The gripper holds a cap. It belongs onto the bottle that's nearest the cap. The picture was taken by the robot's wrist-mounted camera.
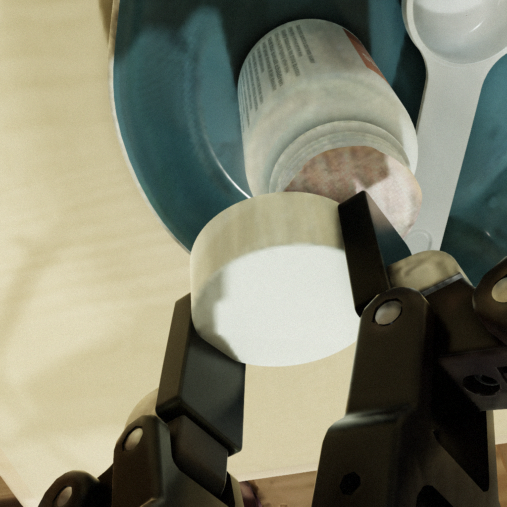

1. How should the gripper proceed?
Swing the cap's back end 9 degrees towards the camera, pivoting on its leading end. Shift the cap 19.8 mm right and 1.8 mm towards the camera. Then slide it straight on.
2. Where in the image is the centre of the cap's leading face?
(279, 260)
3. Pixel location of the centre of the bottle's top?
(348, 210)
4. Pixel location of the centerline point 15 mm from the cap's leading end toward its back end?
(287, 307)
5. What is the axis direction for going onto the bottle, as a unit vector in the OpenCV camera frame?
[-0.06, -0.59, 0.80]
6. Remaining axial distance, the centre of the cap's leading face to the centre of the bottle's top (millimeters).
11.3 mm
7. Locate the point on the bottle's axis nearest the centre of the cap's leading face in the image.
(357, 235)
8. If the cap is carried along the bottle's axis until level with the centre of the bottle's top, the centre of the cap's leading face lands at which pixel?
(275, 234)
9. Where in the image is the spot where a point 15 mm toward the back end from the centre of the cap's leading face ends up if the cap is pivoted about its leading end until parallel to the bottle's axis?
(285, 300)
